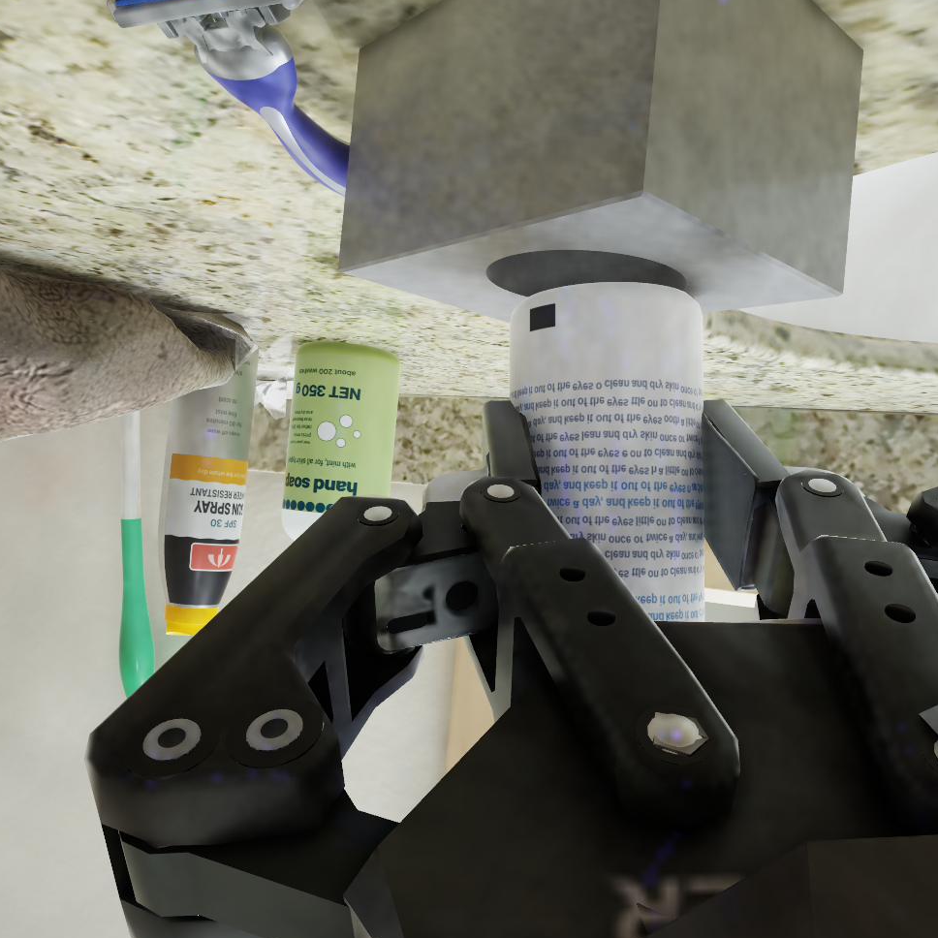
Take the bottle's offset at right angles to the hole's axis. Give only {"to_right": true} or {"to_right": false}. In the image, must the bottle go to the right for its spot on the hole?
{"to_right": false}
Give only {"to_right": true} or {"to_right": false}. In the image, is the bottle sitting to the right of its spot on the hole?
{"to_right": true}
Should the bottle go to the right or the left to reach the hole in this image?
The left
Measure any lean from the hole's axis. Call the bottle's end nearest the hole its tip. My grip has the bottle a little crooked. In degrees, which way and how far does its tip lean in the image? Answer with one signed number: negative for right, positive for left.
5°
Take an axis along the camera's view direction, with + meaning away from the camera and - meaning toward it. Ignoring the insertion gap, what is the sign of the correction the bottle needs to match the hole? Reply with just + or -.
-
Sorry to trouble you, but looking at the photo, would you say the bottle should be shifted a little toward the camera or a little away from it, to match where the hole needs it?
toward
